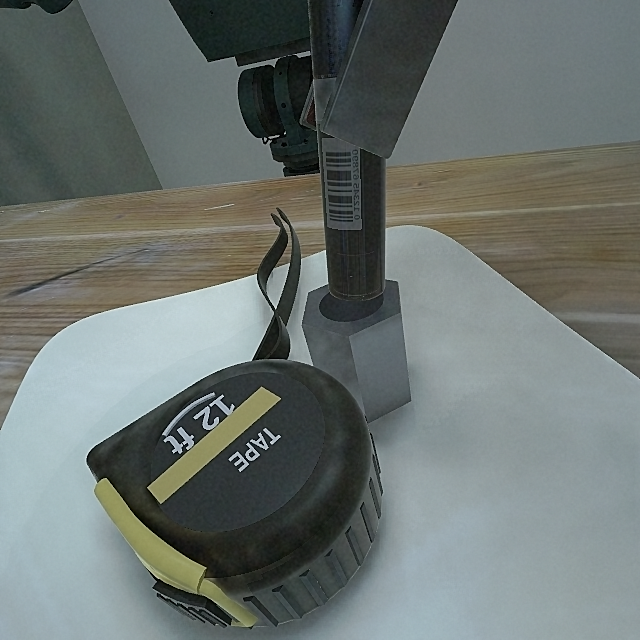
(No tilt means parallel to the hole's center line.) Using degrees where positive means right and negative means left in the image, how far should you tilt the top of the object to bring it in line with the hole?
-8°

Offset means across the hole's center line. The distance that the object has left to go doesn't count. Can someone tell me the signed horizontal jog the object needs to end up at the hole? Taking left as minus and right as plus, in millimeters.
-3 mm

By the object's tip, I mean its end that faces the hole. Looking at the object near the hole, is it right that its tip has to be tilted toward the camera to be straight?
No

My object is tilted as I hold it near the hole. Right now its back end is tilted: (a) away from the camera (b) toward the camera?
a

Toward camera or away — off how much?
3 mm away from the camera.
